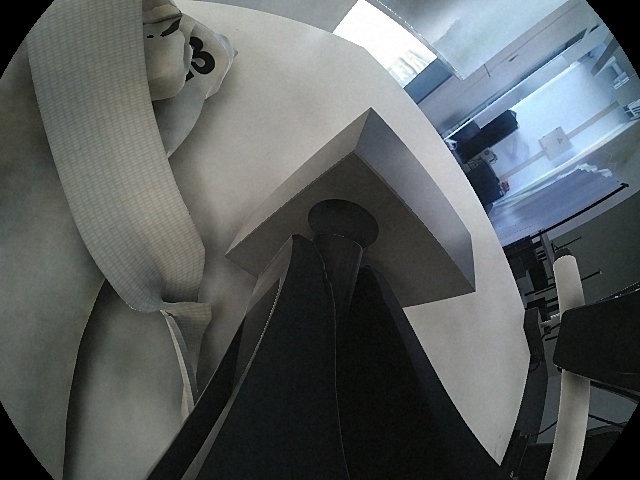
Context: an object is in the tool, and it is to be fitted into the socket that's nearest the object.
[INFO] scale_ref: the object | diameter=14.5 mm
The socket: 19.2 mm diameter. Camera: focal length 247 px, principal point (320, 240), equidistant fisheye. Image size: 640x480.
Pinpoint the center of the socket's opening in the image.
(342, 226)

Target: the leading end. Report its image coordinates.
(337, 246)

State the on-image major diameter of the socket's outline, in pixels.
73 px

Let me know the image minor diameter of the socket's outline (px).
48 px

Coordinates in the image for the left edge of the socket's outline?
(307, 215)

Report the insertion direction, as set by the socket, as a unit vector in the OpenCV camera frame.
[0.29, -0.76, 0.58]

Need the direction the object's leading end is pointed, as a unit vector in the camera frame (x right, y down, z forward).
[0.27, -0.87, 0.42]

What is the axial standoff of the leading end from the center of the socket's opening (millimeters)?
3.1 mm

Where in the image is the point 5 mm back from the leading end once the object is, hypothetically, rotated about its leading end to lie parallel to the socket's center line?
(332, 261)

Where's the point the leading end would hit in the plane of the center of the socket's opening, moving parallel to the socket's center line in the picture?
(339, 238)

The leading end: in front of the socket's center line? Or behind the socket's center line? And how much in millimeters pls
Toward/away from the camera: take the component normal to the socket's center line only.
Behind, 4.9 mm

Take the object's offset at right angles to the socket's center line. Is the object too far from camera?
Yes

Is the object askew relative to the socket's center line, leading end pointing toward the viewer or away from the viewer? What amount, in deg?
Toward, 11°

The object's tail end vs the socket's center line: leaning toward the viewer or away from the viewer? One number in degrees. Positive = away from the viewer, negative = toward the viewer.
+11

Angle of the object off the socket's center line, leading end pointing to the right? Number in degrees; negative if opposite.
-3
